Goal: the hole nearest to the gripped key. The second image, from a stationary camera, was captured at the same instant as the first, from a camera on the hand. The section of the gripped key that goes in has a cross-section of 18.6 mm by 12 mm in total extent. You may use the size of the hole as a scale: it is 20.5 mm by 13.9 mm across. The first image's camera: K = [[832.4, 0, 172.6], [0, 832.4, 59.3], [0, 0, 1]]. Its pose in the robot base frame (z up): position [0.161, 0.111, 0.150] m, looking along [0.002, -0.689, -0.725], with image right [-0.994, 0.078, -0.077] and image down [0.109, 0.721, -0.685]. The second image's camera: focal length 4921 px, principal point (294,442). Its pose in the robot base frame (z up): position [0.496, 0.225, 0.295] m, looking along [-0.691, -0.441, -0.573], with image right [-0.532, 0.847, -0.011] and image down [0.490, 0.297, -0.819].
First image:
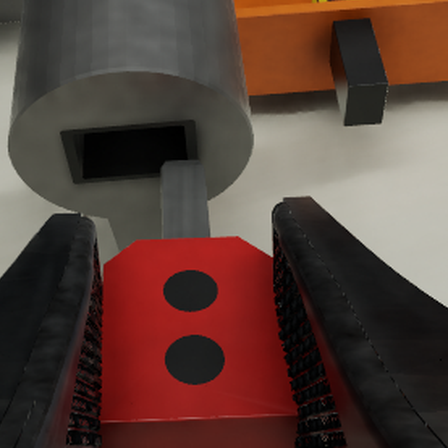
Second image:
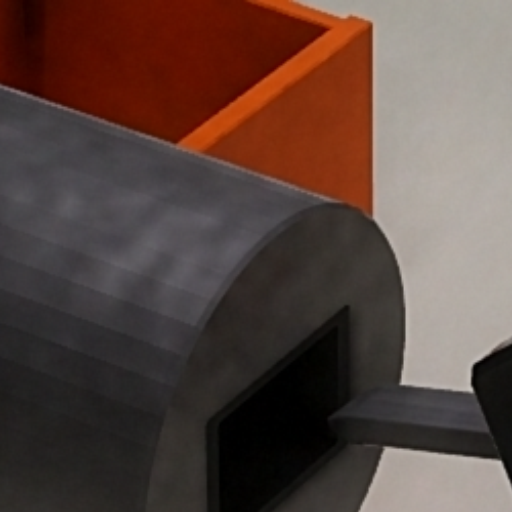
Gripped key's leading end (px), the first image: (181,162)
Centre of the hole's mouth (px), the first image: (131,153)
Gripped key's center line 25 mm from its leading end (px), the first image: (187,259)
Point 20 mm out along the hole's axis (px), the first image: (133,247)
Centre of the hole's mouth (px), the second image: (279,433)
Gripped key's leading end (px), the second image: (344,410)
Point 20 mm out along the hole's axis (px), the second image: (456,499)
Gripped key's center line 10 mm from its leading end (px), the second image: (429,419)
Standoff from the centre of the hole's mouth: 2 mm
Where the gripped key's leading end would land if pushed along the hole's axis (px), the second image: (332,405)
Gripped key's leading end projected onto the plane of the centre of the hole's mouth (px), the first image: (181,155)

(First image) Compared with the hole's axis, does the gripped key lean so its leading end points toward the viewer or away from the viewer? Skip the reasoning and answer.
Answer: Away

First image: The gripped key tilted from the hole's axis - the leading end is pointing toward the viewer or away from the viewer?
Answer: Away

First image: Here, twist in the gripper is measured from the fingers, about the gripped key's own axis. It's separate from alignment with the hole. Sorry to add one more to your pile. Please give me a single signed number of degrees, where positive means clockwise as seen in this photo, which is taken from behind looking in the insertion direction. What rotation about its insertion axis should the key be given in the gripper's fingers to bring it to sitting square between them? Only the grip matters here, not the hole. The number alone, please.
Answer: -2

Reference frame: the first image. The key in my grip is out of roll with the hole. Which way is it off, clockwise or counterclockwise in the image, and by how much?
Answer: Clockwise, by 3°.

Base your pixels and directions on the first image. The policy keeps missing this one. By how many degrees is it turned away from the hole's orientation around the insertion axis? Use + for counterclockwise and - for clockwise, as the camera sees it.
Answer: -3°

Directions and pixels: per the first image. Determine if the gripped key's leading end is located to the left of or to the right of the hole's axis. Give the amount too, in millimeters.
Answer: 9 mm right

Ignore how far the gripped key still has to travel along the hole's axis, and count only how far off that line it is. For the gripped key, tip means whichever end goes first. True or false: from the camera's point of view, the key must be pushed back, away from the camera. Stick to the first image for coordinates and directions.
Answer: False

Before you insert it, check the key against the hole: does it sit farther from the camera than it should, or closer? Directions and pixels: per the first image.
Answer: Farther
